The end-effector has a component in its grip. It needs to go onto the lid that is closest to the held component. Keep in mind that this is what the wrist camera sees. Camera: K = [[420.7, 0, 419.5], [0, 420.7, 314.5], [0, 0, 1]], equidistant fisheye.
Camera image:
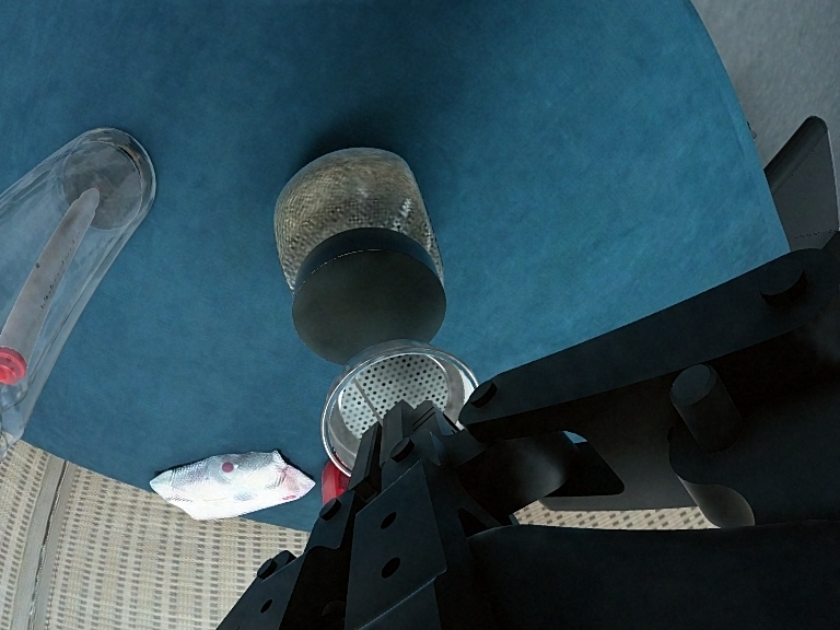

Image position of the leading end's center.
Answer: [395, 402]
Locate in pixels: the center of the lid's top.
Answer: [370, 315]
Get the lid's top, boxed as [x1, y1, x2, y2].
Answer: [292, 249, 446, 368]
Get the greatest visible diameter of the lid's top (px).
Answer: 155 px
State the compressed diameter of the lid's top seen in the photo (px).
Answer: 118 px
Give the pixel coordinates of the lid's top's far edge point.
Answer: [378, 367]
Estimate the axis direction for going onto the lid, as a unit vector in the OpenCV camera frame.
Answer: [-0.17, -0.65, 0.74]
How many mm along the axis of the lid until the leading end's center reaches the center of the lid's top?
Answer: 46.3 mm
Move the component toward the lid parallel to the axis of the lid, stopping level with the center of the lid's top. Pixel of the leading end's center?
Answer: [380, 311]
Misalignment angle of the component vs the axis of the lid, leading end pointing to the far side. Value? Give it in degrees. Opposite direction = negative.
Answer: 21
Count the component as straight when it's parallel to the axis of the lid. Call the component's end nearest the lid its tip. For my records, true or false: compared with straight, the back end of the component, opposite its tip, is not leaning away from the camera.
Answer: True
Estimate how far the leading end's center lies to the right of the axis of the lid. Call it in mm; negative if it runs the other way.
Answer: 4.4
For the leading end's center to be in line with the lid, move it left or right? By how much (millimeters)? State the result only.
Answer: Left, 4.4 mm
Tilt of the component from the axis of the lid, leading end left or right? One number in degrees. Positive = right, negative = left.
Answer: -8
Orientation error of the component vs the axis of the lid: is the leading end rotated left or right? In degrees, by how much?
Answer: Left, 8 deg
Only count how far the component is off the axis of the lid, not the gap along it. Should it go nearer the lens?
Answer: No
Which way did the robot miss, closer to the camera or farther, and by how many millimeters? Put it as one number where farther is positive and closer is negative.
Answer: -1.6 mm
